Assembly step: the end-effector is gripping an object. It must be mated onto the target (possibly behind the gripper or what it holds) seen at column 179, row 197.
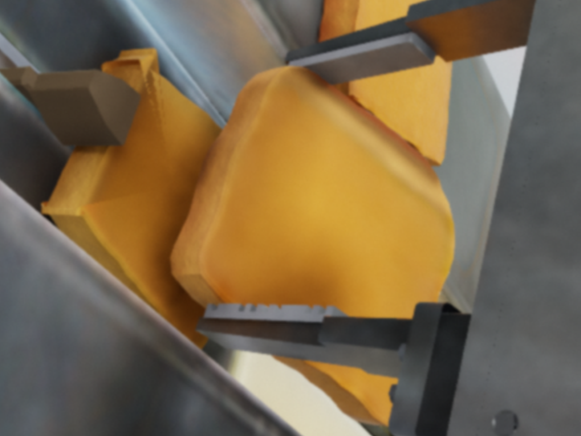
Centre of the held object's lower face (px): (311,237)
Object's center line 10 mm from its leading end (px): (338,235)
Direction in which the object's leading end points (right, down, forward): [-0.60, 0.15, 0.79]
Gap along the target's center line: 31 mm
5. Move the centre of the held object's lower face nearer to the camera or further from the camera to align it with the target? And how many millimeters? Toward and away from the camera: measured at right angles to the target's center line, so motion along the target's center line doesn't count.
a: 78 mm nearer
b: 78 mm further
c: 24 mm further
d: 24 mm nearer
d
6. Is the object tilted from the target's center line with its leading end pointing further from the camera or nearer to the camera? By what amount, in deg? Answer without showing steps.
16.9 degrees further
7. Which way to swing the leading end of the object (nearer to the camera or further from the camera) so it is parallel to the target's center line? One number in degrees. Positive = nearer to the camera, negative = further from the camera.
16.9
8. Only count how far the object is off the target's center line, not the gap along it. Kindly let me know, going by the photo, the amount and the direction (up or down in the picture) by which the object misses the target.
Down, 10 mm
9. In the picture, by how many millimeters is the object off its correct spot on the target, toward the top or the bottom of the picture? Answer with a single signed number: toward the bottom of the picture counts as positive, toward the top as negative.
+10 mm
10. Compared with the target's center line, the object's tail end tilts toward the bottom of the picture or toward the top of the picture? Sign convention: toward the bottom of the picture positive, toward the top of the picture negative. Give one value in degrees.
-5.3
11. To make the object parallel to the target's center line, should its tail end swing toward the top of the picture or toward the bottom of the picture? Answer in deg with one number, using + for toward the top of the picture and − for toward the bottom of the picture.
-5.3
